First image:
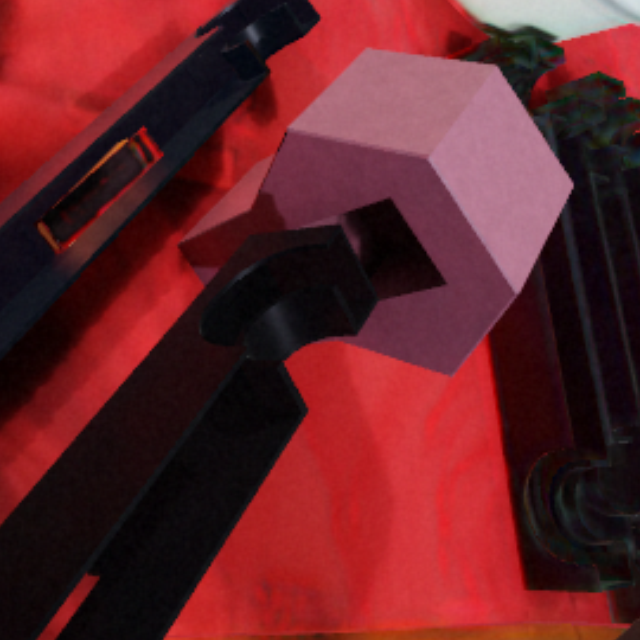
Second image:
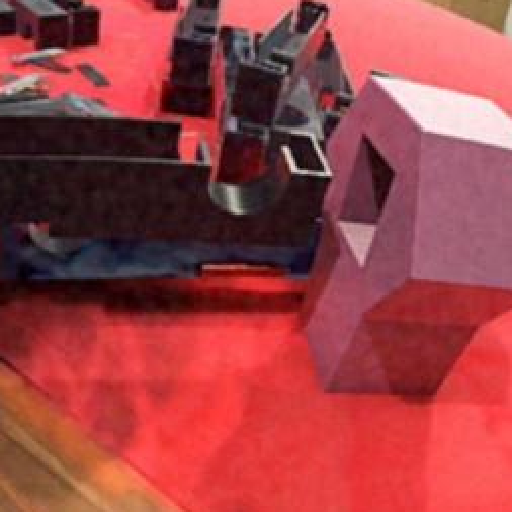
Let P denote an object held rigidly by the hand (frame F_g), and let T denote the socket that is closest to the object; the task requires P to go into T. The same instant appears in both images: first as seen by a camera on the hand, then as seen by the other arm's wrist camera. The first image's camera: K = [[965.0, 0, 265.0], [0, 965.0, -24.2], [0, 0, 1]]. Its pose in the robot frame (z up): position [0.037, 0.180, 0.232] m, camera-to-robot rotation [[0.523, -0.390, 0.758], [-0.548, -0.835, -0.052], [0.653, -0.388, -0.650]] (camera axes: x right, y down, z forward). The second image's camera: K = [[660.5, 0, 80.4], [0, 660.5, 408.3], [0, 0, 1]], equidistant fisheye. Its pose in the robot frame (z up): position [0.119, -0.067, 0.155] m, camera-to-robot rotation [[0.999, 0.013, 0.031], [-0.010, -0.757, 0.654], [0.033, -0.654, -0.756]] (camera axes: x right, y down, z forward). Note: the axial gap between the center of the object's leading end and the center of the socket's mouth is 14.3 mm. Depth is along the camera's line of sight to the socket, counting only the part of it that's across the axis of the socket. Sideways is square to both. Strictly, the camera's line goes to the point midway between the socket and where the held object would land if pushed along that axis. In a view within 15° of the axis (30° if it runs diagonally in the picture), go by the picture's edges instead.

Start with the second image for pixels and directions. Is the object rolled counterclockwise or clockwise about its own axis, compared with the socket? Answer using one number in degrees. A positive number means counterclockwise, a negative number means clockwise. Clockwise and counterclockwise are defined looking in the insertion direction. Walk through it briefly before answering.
Across its leading end, its midline runs from [296, 225] to [322, 154]
Matched to the socket, that would run from [298, 229] to [320, 149]
So it's rolled about 9° clockwise
Final answer: -9
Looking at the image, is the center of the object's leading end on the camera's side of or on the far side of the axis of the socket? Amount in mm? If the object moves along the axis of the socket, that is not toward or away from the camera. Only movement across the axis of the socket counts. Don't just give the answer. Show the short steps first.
The second image: leading end at [309, 191], socket at [363, 198]
The first image: leading end at [312, 266], socket at [369, 255]
Let g be the gap along the axis, d the offset away from the second image's camera, and s the offset downward in the second image
s ≈ -0.5 mm
In the second image it looks 16.9 mm out along the axis: 0.9 g + 0.43 d = 16.9
In the first image it looks -9.3 mm across the axis (right is positive): -1.0 d + 0.04 s = -9.3
Solving: g = 14.3 mm, d = 9.3 mm
Final answer: 9.3 mm to the far side
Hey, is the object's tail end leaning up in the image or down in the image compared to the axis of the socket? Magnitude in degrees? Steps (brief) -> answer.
Leading end at [309, 191]
50 mm back along its center line: [147, 179]
If it were straight, that would be at [146, 178]
The difference has a component of 0.3 px down in the image
At about 3.39 px/mm, that's 0.3 / 3.39 = 0.1 mm
Its tail end leans asin(0.1 / 50) = 0° that way
Final answer: 0 deg
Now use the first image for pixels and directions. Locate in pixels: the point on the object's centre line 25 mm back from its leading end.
[259, 336]
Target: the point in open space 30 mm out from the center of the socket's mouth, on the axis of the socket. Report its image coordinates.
[311, 335]
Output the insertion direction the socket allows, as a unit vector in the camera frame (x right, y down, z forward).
[0.52, -0.39, 0.76]
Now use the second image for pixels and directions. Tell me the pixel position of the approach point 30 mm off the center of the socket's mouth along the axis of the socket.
[269, 189]
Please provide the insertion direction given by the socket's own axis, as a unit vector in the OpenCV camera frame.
[1.00, 0.01, 0.03]
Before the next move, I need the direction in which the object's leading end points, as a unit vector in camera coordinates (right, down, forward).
[1.00, 0.01, 0.05]
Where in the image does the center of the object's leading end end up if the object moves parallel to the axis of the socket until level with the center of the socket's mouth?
[351, 195]
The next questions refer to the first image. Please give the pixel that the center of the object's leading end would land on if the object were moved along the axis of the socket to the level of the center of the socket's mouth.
[340, 231]
